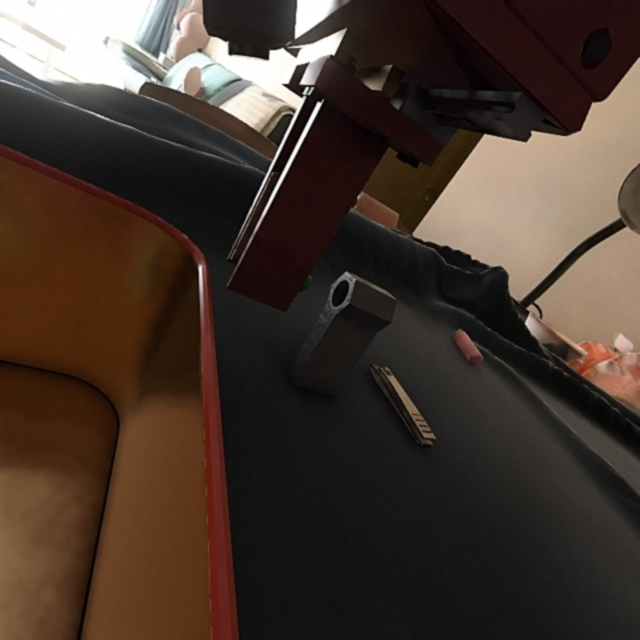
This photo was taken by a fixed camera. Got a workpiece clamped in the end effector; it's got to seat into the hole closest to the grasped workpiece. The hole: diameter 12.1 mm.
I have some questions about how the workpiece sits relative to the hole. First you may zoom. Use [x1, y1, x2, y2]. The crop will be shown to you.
[280, 240, 380, 340]
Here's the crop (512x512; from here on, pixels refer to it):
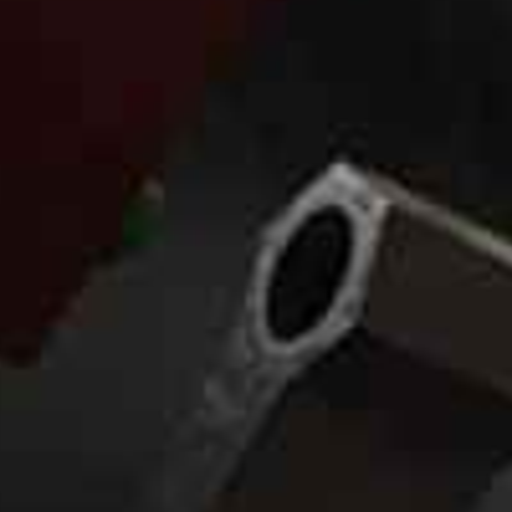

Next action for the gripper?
Tilt the workpiece's rear end 7° up in the image and 4° closer to the camera, pivoting on its leading end. Move the workpiece 2 mm up in the image and 4 mm closer to the camera. Then guide it straight in.

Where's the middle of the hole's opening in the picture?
[307, 273]

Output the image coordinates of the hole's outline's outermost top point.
[339, 205]

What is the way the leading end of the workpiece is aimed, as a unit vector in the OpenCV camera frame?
[0.88, 0.24, 0.41]

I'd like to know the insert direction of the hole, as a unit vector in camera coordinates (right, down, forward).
[0.81, 0.33, 0.47]

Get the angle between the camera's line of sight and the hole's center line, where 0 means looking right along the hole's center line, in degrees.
61

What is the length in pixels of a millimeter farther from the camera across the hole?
6.0

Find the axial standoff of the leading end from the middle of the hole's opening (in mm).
12

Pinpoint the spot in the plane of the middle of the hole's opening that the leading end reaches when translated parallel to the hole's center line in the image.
[276, 285]

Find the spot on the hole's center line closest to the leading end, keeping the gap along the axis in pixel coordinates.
[184, 215]
